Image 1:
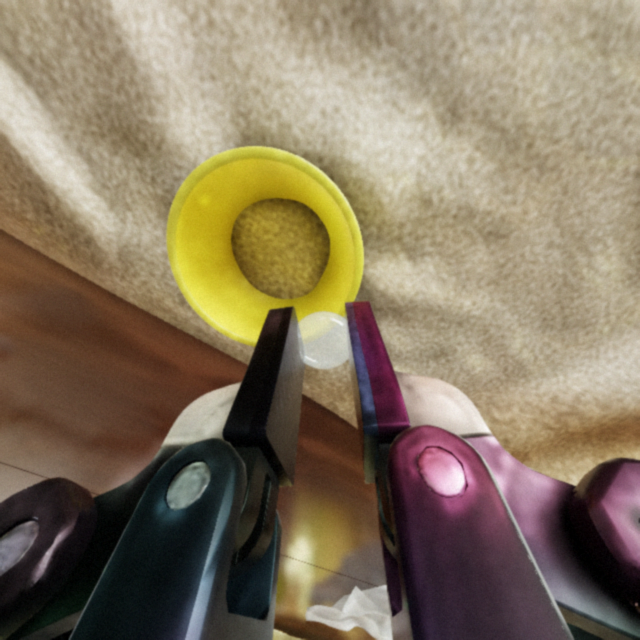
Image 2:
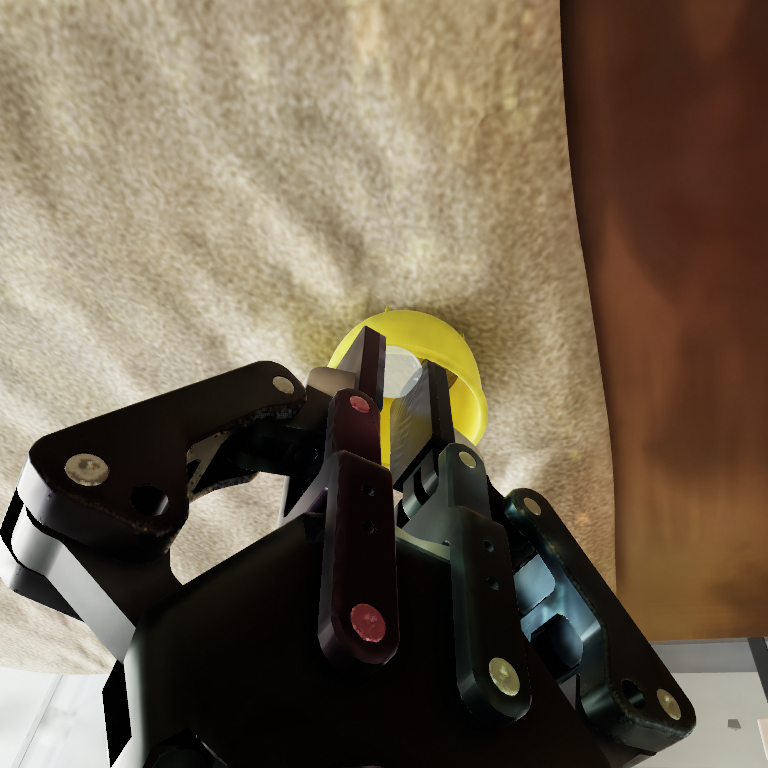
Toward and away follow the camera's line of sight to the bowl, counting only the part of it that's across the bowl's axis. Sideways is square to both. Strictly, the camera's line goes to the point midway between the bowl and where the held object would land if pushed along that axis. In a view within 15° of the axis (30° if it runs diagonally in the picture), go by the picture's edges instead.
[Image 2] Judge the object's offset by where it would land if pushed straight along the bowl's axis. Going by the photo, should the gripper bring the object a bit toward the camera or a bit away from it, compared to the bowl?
A bit away from the camera, 27 mm.

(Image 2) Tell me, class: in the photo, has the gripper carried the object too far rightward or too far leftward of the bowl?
It has carried it too far leftward.
